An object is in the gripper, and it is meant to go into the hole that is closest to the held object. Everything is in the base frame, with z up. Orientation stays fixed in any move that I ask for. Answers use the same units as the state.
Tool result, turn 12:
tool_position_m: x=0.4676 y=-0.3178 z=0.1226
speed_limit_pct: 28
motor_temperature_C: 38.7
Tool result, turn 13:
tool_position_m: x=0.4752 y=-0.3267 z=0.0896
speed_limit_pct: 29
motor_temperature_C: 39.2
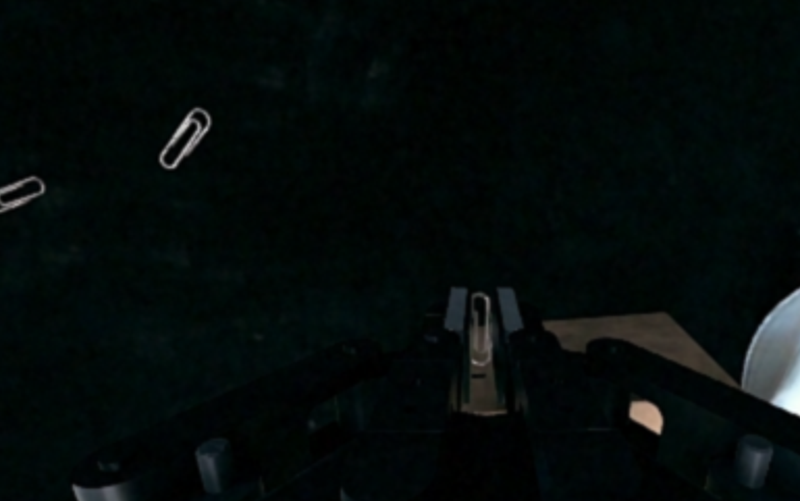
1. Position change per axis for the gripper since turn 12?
x=0.0076 y=-0.0089 z=-0.0330
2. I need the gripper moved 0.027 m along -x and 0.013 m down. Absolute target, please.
x=0.4482 y=-0.3267 z=0.0766
